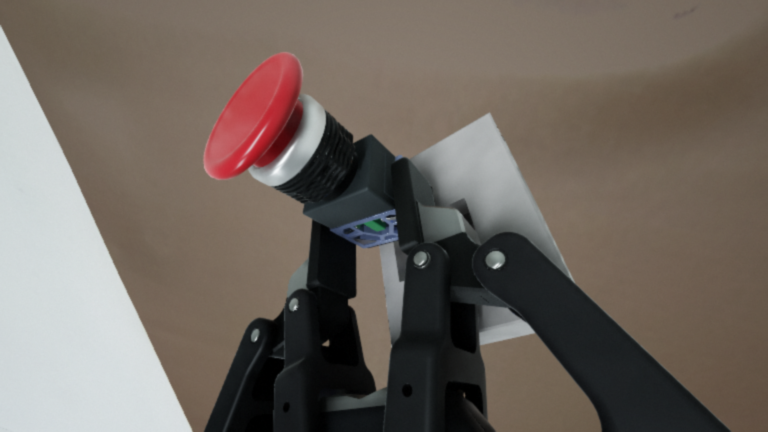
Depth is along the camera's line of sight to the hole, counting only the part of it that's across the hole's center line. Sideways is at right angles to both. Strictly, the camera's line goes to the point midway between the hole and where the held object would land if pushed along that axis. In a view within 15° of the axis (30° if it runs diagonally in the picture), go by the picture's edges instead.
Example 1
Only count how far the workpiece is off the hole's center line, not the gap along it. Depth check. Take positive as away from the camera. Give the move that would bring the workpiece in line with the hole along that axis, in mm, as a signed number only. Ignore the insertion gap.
-19.9

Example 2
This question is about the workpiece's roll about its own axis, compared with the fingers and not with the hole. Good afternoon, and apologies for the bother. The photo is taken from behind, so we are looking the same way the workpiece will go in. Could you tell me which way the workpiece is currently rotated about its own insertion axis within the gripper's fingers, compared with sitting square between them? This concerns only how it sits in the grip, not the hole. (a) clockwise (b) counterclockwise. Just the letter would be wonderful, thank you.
a

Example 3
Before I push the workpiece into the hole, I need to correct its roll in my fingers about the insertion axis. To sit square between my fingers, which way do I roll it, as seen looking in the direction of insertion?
Counterclockwise

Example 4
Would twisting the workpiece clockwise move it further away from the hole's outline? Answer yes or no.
Yes

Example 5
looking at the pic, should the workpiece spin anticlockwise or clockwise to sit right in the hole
anticlockwise

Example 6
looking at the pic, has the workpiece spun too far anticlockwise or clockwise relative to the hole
clockwise
